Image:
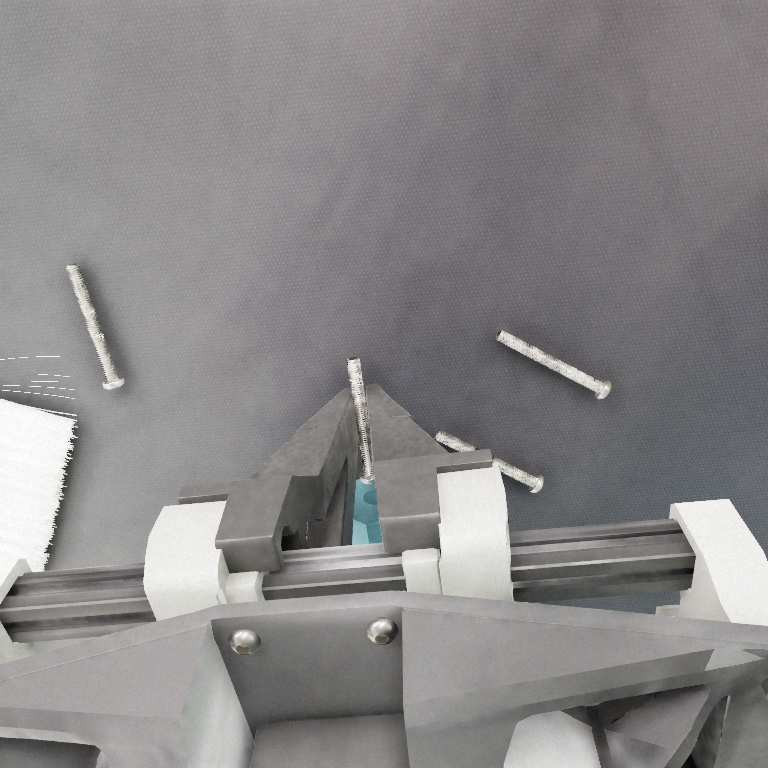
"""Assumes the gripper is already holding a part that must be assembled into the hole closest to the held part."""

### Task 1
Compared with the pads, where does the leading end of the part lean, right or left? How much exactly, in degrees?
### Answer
0°
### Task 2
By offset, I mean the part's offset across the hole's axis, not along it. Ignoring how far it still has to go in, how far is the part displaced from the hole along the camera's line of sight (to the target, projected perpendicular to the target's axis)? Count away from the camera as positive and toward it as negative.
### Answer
+1.5 mm
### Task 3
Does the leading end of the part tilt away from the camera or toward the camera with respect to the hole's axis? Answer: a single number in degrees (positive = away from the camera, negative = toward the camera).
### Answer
3
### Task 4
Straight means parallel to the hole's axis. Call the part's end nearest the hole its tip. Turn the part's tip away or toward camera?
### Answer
toward
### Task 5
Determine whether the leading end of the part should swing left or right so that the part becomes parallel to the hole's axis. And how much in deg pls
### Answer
0°
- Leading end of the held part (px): [371, 480]
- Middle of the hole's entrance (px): [378, 496]
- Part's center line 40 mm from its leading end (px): [354, 366]
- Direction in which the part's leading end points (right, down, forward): [0.12, 0.90, 0.41]
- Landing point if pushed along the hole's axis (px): [373, 494]
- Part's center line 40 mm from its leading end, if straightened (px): [353, 363]
